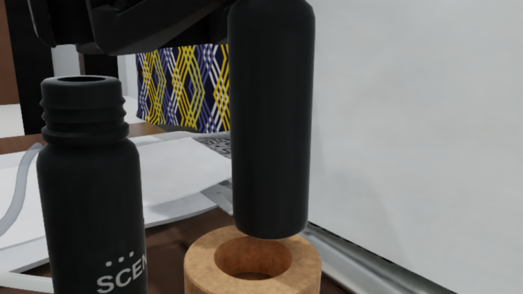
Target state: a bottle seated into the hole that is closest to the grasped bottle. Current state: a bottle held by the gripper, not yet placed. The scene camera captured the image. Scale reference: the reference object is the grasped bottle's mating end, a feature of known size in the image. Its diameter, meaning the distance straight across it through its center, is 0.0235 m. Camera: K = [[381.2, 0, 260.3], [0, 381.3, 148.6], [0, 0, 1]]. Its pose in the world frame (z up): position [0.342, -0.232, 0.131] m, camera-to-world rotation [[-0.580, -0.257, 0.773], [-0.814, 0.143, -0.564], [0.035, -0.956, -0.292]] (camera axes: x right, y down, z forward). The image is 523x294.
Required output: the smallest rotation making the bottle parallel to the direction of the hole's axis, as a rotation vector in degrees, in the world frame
[3, 0, 0]
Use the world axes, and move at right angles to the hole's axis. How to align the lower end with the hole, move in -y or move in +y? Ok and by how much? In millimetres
+y, 5.5 mm
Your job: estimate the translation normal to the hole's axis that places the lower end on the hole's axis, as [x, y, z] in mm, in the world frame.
[1.0, 5.5, 0.0]
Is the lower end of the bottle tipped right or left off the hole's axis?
right
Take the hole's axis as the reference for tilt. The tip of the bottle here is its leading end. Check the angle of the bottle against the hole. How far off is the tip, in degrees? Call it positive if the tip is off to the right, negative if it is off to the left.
+2°
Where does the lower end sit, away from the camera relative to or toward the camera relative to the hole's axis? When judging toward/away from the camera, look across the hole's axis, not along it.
away
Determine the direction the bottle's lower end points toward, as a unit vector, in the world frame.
[0.00, -0.05, -1.00]
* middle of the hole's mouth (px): x=253, y=256
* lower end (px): x=270, y=223
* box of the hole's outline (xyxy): [213, 235, 292, 280]
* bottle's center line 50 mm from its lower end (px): x=271, y=62
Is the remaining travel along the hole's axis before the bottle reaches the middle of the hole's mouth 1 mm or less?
no
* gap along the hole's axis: 10.5 mm
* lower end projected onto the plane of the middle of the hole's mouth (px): x=269, y=252
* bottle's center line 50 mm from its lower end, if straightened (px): x=278, y=62
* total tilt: 3°
